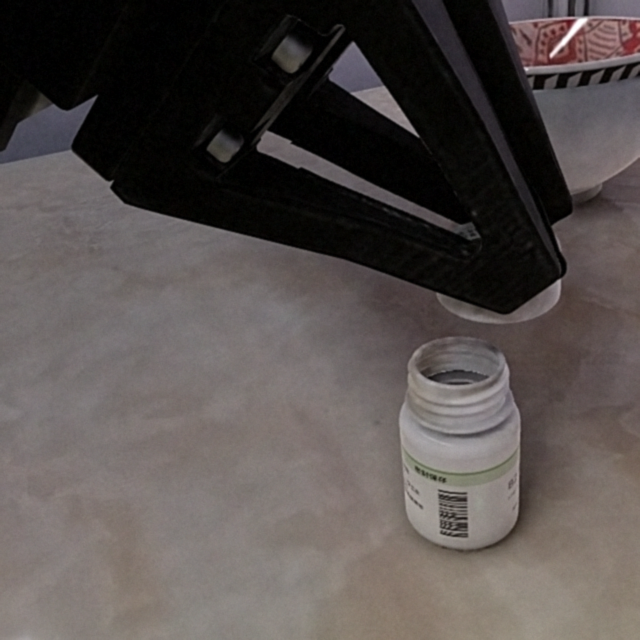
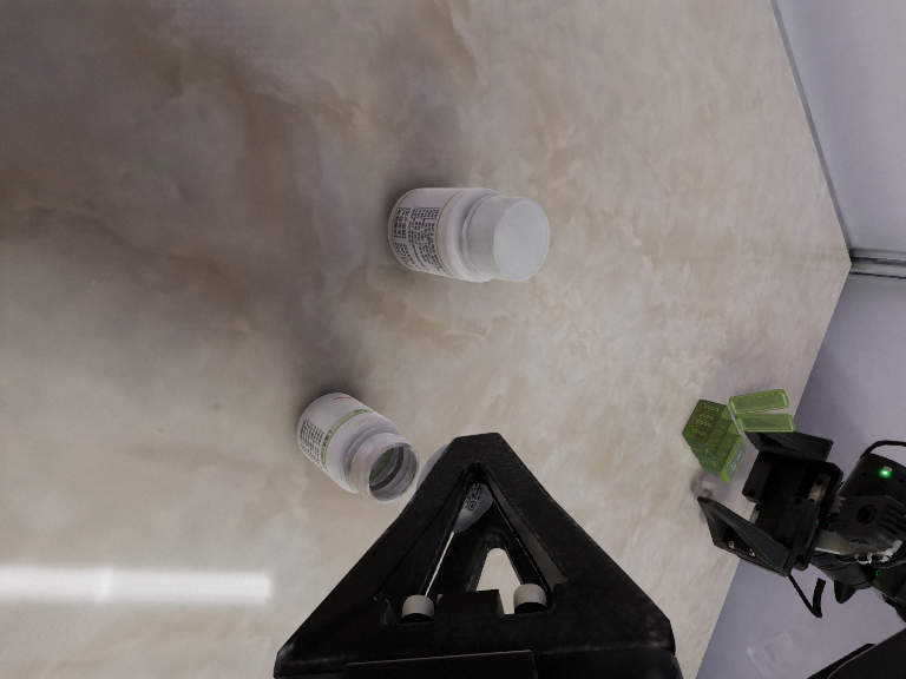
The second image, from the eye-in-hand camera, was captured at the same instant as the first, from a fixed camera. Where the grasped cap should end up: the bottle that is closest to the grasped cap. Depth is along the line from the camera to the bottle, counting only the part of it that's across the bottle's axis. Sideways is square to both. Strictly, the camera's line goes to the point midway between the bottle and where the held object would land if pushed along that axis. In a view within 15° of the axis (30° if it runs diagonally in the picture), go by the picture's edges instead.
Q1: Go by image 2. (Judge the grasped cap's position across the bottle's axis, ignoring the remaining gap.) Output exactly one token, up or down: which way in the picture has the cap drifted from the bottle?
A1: up

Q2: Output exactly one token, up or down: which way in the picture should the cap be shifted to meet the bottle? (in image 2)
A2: down

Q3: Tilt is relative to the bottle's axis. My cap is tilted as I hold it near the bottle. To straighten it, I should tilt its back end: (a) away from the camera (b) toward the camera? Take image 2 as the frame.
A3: b

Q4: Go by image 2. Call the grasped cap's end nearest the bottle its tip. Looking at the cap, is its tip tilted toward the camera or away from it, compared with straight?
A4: toward

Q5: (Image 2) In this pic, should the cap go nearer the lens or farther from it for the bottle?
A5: Nearer
